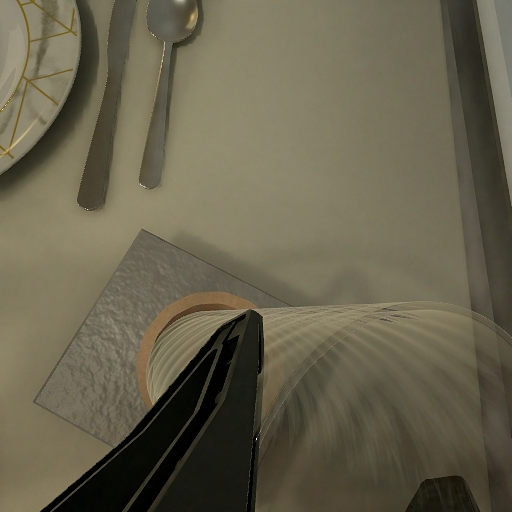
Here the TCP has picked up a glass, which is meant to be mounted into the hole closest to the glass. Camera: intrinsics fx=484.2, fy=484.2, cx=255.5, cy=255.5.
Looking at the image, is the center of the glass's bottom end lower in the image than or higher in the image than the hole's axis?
Lower
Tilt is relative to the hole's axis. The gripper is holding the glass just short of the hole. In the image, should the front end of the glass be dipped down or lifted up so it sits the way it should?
down
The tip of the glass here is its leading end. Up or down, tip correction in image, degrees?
Down 14°
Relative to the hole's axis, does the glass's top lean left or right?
Right
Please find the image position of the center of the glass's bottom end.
(205, 370)
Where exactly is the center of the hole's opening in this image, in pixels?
(211, 363)
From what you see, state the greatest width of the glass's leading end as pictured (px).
122 px
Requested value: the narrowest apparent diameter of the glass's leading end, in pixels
110 px
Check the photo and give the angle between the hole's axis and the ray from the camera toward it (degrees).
5°
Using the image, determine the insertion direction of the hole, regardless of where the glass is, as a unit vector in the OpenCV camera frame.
[-0.04, 0.28, 0.96]
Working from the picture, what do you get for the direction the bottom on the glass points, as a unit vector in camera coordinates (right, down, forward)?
[-0.39, 0.03, 0.92]
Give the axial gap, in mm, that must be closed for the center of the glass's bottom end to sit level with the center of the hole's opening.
Hard to tell when looking along the axis: probably 5 to 32 mm. A side view would settle it.
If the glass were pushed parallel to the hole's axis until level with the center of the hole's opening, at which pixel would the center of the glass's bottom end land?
(206, 371)
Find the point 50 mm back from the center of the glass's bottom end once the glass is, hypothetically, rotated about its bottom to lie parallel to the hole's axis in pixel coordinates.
(197, 362)
